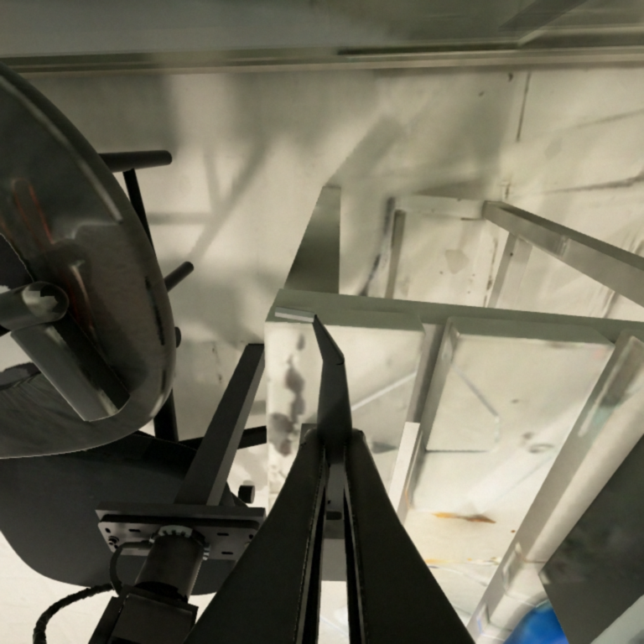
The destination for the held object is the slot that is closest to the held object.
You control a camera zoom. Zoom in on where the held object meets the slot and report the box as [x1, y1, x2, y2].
[290, 430, 410, 550]
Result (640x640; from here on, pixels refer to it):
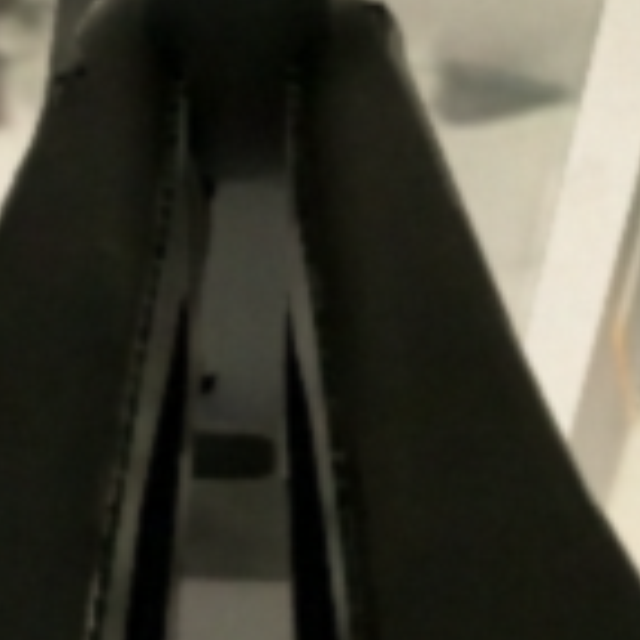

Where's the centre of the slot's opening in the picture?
[208, 455]

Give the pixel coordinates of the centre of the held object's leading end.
[241, 407]

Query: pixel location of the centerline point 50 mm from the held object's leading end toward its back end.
[233, 87]

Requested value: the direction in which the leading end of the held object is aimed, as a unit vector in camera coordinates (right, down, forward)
[0.04, 0.71, 0.70]

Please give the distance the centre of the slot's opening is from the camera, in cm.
15.2 cm

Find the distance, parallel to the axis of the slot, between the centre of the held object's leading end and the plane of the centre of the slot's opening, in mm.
2.8 mm

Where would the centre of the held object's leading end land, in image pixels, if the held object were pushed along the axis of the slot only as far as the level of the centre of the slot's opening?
[241, 431]

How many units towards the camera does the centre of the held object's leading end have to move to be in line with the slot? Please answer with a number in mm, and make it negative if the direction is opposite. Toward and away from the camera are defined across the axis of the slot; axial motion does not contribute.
1.8

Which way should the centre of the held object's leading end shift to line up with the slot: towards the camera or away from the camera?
towards

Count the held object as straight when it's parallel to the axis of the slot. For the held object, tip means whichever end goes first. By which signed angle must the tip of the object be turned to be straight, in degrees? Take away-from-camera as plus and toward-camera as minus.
-17°

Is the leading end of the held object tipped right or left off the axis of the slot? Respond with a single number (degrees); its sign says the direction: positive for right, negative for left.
1
